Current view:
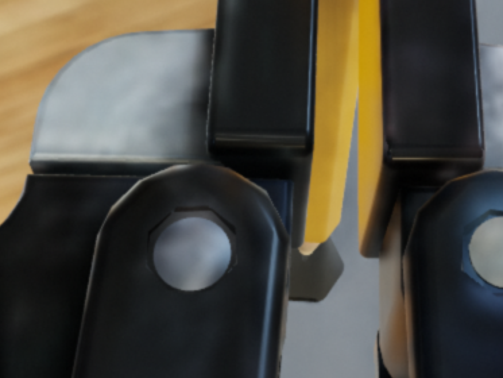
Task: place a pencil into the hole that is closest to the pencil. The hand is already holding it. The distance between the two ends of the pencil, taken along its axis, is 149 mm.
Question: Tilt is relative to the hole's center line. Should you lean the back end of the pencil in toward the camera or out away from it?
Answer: toward
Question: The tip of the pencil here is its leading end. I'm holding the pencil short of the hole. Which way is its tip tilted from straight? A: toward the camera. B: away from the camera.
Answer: A
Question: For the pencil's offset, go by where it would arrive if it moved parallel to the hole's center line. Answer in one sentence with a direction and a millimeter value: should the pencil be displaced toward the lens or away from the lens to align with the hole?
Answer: It should be displaced 3 mm away from the lens.
